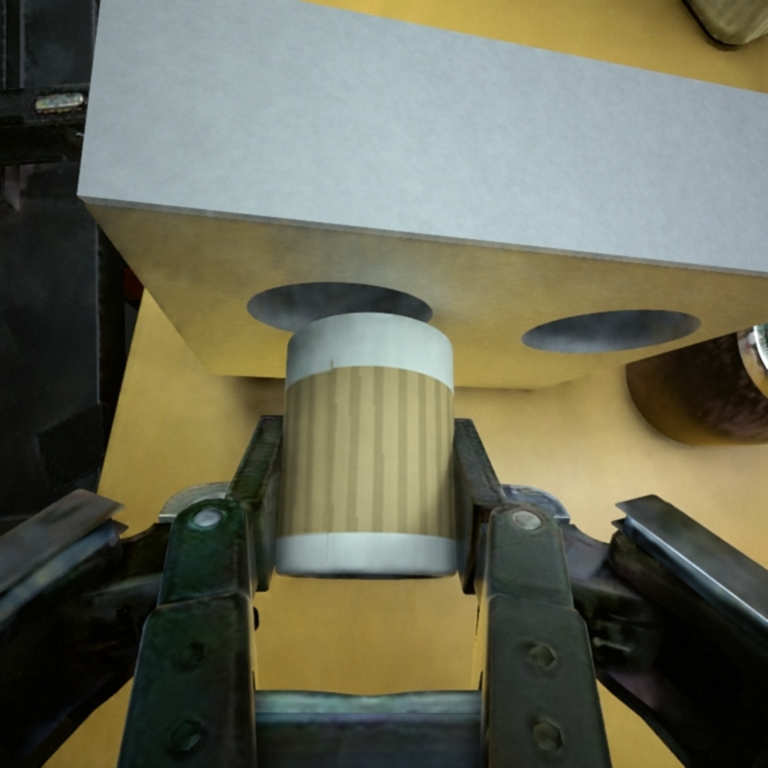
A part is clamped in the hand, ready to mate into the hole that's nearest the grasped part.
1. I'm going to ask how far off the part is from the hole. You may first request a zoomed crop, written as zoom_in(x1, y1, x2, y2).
zoom_in(200, 240, 640, 680)
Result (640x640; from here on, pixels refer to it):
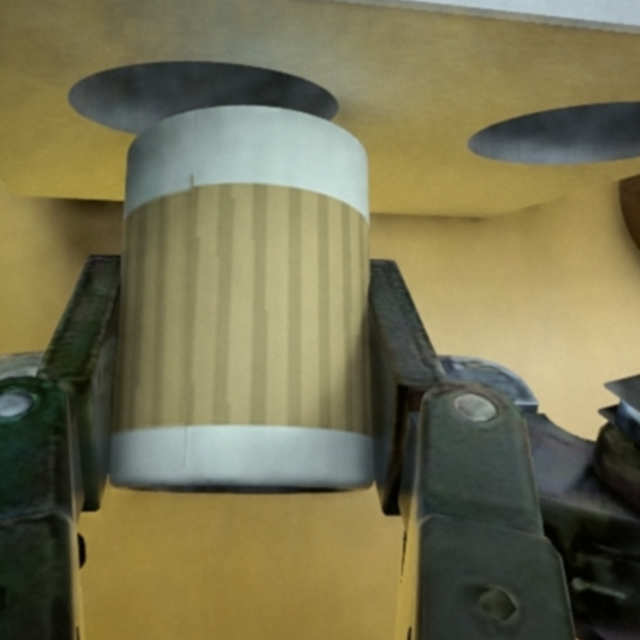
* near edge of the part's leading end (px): (253, 105)
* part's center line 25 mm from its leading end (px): (245, 302)
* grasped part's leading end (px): (247, 167)
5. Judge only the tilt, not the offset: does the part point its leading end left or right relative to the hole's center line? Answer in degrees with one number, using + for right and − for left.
0
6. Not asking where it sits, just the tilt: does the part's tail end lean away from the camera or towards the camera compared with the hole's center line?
towards
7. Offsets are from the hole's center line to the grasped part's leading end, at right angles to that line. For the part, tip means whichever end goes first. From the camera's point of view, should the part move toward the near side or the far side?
Toward the near side.
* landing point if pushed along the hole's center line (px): (248, 128)
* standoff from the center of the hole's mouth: 7.3 mm
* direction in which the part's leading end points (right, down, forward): [0.01, -0.92, 0.39]
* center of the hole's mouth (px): (205, 109)
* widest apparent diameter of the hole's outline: 271 px
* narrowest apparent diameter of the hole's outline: 81 px
